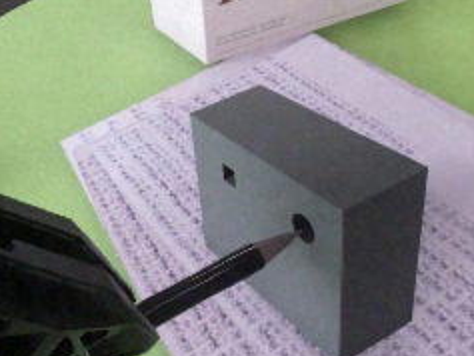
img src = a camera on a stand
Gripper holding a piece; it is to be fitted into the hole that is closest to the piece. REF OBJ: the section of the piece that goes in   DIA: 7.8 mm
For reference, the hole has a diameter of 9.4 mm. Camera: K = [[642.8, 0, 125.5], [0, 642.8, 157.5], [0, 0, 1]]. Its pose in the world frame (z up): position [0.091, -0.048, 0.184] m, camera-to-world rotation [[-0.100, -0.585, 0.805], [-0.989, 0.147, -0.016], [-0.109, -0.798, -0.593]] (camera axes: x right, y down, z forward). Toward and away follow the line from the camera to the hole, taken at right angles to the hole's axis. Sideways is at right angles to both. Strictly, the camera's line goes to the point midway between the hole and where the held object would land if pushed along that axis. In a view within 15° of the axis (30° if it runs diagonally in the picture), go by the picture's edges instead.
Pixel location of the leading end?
(301, 230)

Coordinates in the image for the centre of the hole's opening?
(303, 228)

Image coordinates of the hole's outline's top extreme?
(294, 213)

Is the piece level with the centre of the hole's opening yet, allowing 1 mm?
Yes

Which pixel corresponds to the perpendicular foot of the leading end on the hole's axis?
(301, 229)

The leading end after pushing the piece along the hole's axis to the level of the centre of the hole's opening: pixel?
(303, 229)

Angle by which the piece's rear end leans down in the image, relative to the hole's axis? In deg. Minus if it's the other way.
+1.3

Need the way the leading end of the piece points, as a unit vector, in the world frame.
[0.38, -0.92, 0.05]

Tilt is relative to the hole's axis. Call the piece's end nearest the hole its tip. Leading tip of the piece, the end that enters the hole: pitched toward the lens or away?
Toward the lens

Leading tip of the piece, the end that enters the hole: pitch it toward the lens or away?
Away

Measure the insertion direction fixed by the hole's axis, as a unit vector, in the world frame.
[0.39, -0.92, 0.00]

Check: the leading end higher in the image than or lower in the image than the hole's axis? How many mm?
0.4 mm lower

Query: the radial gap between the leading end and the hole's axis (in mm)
0.5
